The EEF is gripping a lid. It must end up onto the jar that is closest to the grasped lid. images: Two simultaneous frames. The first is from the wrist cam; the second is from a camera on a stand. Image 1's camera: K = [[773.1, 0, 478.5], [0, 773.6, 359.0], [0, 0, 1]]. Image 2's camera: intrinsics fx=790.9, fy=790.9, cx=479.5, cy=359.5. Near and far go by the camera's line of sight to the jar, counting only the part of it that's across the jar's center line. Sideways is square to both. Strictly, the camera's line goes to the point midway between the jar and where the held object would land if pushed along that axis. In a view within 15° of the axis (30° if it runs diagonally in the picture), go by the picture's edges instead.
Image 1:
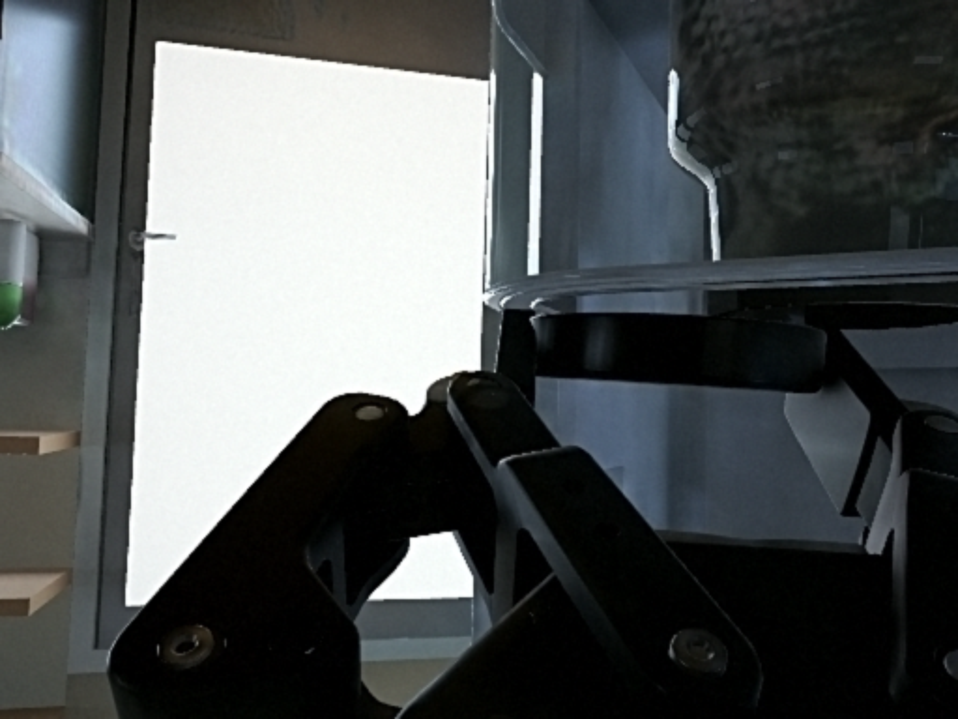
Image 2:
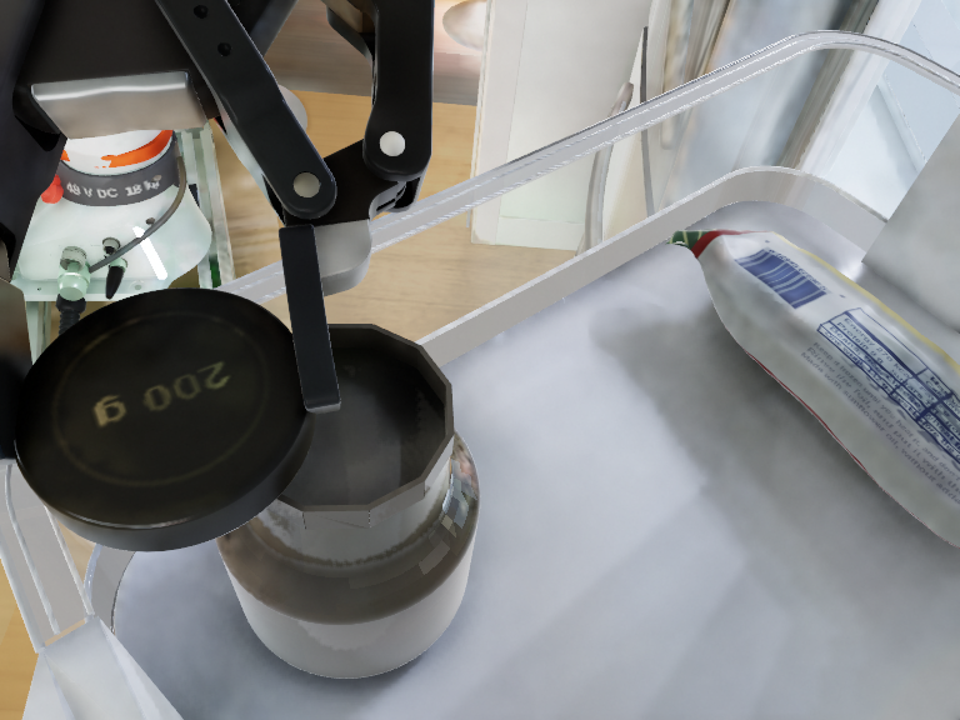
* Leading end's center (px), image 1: (670, 326)
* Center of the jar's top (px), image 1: (839, 319)
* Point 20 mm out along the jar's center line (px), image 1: (838, 417)
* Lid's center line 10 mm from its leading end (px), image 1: (667, 375)
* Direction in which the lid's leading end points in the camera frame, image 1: [0.06, -1.00, 0.02]
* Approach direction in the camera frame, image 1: [0.04, -1.00, 0.05]
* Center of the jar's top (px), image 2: (340, 408)
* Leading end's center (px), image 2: (178, 422)
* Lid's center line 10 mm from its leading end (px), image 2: (165, 397)
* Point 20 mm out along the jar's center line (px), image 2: (334, 354)
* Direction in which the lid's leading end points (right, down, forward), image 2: [-0.06, 0.58, 0.81]
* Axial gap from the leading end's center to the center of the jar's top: 3 mm
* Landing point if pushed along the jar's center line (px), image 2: (180, 429)
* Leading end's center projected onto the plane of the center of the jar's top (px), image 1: (670, 313)
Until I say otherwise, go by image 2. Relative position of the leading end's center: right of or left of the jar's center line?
Left
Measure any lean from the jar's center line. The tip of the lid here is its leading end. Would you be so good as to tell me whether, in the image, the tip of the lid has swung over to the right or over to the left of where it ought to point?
It has swung 2° over to the right.
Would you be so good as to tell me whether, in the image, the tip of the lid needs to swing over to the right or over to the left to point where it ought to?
It needs to swing 2° over to the left.
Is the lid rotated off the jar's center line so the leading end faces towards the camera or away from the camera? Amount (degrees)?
1 degree away
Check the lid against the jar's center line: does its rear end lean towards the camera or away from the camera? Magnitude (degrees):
1 degree towards
